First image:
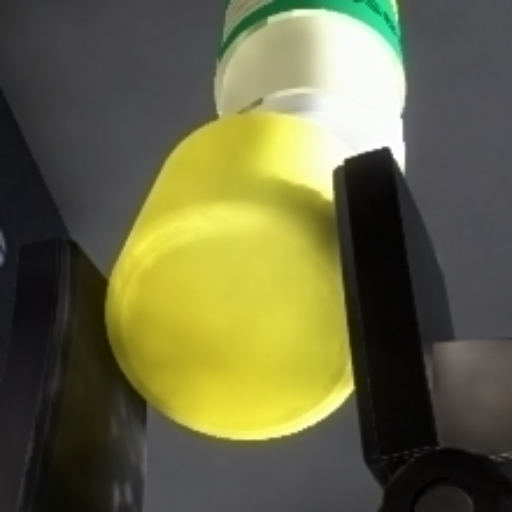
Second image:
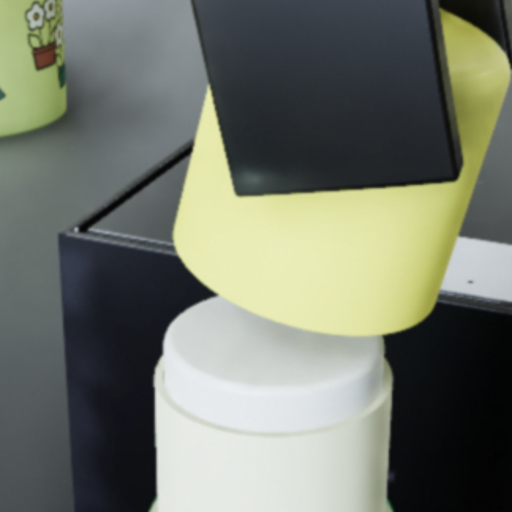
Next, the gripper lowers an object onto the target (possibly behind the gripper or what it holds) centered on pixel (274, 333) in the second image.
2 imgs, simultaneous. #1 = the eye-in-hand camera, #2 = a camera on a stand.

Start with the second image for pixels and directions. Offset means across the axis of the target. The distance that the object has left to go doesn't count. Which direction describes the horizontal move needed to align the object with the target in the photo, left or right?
Left
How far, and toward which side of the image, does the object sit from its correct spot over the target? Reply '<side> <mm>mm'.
right 3.4mm
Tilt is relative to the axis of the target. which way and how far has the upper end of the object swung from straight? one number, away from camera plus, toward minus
-3.7°
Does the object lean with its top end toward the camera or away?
toward
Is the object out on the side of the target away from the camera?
Yes
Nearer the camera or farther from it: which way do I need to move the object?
Nearer the camera.
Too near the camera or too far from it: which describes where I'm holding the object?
Too far from it.
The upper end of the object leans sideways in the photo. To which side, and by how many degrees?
Right, 13.1°
